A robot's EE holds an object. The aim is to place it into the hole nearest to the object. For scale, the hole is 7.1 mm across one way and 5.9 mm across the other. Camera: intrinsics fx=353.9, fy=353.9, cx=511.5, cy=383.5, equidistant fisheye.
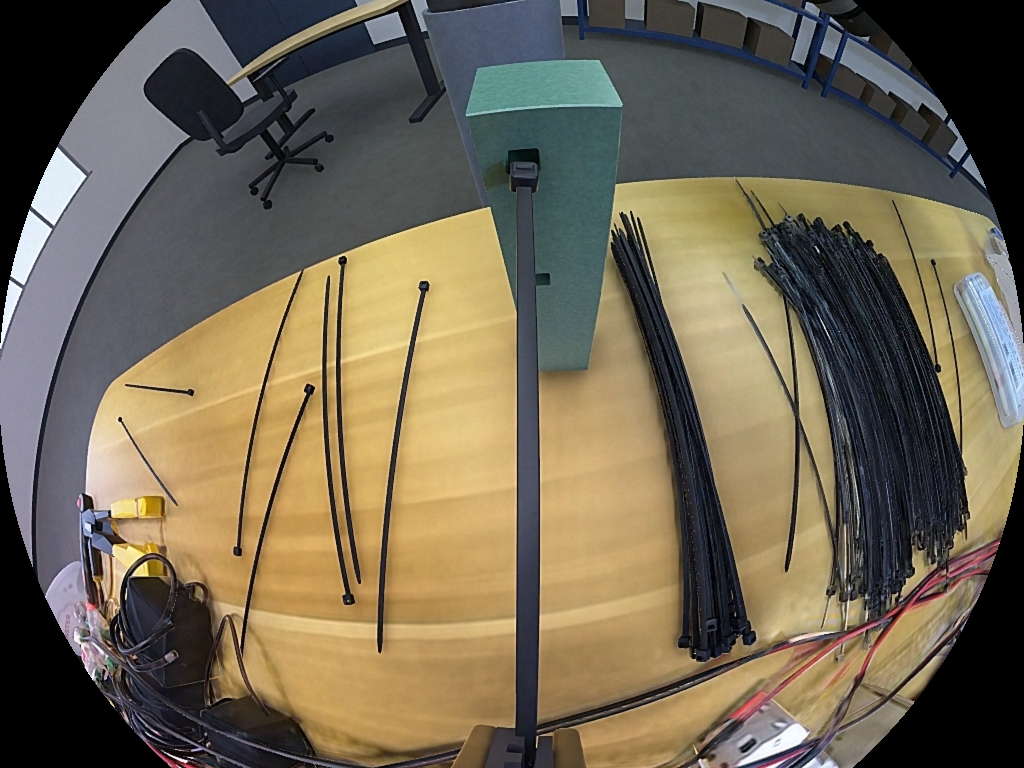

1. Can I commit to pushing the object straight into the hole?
Not yet. Twist the object 9.6 degrees counterclockwise, as seen from its rear end. Then guide it straight in.
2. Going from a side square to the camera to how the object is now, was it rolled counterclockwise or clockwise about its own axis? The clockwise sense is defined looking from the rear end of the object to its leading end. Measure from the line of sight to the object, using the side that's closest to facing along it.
Clockwise
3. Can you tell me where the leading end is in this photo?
(523, 168)
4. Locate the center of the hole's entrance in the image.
(521, 161)
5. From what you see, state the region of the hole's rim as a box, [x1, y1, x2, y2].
[501, 147, 541, 174]
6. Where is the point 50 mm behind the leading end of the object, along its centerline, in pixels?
(528, 443)
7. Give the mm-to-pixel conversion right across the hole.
5.2
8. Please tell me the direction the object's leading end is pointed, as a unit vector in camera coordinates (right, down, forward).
[0.00, -0.95, 0.31]
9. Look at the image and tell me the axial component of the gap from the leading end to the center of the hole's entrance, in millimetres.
2.5 mm
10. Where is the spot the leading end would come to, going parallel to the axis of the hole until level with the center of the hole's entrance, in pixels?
(523, 161)
